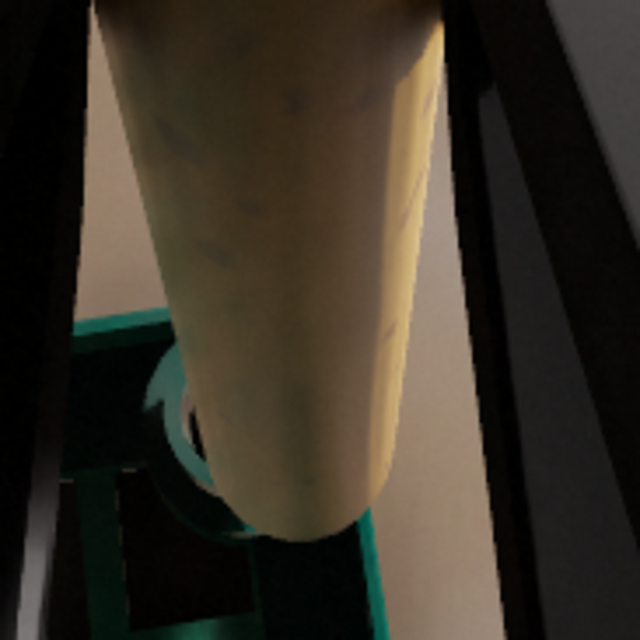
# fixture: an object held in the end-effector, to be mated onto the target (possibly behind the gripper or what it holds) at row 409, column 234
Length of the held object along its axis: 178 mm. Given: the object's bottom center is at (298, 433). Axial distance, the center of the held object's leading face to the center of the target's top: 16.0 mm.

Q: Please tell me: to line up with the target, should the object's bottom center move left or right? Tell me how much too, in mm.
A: 7.1 mm left
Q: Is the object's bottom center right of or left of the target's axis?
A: Right
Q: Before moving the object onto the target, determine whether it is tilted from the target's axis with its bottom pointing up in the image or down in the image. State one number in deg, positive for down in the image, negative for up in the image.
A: 7
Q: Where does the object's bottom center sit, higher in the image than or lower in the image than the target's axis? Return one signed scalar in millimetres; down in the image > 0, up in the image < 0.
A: 3.2
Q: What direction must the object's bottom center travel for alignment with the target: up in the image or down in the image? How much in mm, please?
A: 3.2 mm up
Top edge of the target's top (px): (234, 330)
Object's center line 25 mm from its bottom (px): (295, 383)
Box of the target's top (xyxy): [163, 331, 305, 489]
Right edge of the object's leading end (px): (394, 433)
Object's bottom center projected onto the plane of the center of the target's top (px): (299, 442)
